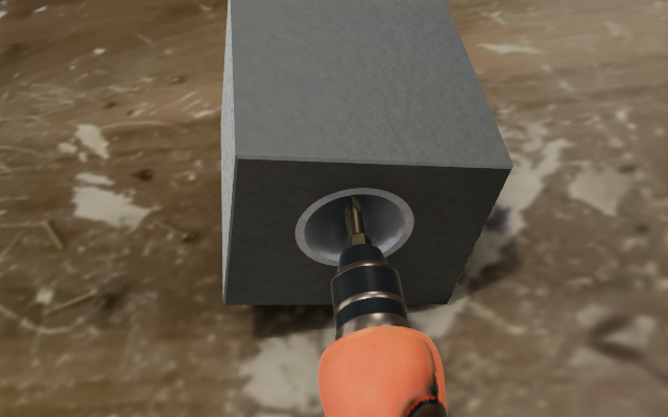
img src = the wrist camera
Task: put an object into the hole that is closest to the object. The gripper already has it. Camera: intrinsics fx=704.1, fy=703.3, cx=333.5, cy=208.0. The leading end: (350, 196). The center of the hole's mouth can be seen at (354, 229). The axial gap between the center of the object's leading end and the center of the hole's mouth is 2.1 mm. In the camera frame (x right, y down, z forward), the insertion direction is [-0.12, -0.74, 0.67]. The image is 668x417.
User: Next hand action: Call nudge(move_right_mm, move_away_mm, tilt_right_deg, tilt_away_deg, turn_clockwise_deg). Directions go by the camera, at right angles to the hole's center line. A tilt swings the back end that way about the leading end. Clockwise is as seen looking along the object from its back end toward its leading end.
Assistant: nudge(-0.3, 11.5, 1, -1, 0)

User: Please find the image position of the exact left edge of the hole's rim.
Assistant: (304, 238)

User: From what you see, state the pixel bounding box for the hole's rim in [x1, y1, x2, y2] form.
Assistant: [304, 194, 405, 261]

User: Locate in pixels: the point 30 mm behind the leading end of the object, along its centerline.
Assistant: (375, 347)

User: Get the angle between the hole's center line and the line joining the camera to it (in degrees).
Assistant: 50 deg

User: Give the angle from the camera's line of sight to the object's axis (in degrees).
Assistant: 49 deg

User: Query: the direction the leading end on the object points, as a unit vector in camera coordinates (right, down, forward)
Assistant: [-0.11, -0.75, 0.65]

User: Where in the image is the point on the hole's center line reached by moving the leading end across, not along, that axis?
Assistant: (356, 238)

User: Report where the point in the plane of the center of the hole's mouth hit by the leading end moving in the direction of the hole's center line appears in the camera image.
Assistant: (349, 188)
